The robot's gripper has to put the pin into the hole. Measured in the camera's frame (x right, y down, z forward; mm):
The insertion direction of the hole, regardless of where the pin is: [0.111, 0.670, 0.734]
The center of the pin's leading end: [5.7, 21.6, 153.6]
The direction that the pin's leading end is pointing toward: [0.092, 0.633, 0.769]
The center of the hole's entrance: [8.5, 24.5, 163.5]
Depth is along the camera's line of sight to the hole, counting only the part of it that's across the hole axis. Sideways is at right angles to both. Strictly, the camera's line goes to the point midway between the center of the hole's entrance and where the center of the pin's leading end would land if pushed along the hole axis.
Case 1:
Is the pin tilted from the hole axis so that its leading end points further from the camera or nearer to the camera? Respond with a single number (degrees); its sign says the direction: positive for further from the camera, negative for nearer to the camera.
3

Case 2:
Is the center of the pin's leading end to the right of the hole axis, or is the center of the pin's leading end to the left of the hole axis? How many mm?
2.1 mm left

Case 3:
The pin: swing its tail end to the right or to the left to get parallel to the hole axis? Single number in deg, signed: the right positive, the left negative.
-1

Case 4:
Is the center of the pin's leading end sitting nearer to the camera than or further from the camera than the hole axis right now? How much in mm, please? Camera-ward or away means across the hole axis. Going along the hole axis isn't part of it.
4.4 mm nearer
